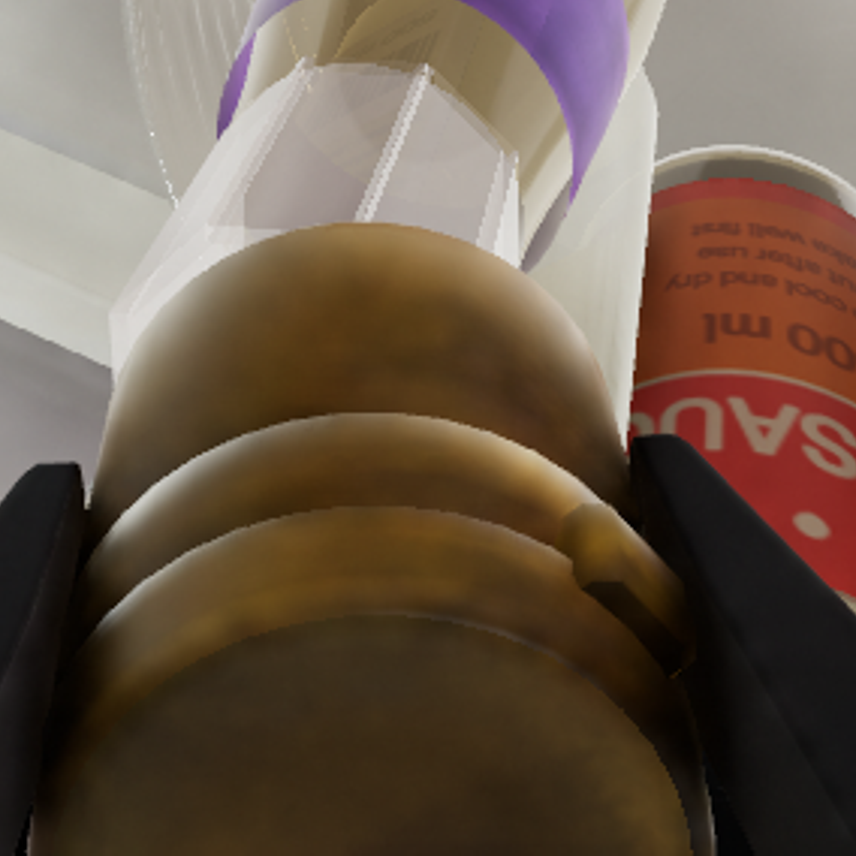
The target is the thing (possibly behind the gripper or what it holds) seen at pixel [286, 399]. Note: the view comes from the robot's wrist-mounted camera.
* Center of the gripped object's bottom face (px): (360, 444)
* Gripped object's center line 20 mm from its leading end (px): (366, 678)
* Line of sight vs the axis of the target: 37°
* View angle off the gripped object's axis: 36°
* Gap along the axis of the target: 7.4 mm
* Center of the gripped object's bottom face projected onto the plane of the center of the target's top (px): (382, 379)
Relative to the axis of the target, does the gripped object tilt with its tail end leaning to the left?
No
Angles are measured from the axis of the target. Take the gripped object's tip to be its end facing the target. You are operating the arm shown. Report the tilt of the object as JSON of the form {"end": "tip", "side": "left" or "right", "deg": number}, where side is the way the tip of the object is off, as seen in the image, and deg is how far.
{"end": "tip", "side": "left", "deg": 13}
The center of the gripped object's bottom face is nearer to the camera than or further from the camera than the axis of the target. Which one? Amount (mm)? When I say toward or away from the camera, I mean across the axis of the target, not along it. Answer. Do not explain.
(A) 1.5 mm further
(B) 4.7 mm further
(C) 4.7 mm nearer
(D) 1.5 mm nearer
C
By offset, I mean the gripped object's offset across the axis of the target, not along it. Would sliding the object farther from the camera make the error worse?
No
